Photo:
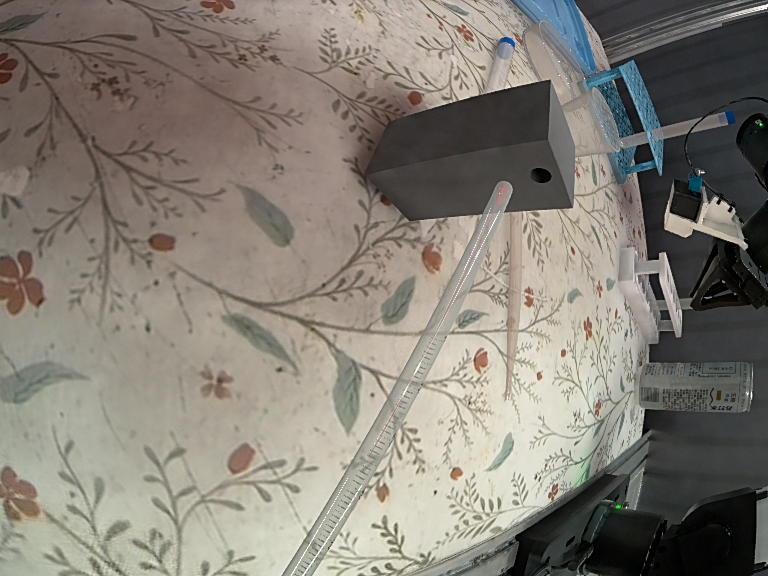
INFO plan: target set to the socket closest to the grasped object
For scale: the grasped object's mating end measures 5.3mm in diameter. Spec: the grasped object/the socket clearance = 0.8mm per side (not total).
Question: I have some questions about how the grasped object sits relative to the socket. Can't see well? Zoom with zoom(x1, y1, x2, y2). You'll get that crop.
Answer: zoom(420, 110, 590, 280)
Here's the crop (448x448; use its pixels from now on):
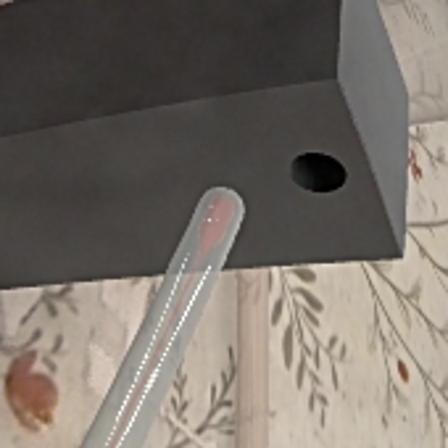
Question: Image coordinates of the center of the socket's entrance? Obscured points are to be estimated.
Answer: (317, 173)
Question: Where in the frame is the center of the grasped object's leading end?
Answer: (227, 196)
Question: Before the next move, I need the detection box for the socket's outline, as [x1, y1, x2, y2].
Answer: [288, 152, 346, 192]
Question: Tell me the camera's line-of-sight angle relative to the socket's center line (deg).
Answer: 48
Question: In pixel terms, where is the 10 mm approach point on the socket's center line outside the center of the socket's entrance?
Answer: (309, 241)
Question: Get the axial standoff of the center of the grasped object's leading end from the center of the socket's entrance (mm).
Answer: 3.3
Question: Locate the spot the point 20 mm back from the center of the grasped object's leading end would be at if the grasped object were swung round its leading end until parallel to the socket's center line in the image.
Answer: (199, 340)
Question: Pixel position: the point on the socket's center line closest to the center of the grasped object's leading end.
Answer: (315, 194)
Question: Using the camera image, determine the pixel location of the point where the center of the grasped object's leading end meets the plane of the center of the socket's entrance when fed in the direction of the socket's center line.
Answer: (231, 175)
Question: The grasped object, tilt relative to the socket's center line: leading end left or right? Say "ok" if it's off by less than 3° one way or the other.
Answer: right
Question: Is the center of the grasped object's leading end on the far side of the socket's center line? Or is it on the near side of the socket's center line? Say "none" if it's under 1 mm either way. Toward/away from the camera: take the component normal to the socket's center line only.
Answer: far side
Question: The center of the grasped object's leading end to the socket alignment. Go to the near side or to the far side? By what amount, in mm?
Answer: 3.2 mm to the near side
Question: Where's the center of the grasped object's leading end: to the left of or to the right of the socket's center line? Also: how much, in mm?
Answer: 10.0 mm left
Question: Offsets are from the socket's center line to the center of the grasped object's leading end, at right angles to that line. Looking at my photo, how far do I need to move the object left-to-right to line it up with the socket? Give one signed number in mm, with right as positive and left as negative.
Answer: +10.0 mm
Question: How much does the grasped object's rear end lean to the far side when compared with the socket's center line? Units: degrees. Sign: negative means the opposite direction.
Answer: -10
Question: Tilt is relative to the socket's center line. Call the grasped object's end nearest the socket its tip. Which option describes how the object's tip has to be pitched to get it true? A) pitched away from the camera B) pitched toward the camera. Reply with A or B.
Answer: B
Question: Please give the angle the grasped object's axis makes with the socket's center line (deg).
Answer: 13
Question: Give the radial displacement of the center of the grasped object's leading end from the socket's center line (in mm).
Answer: 10.5
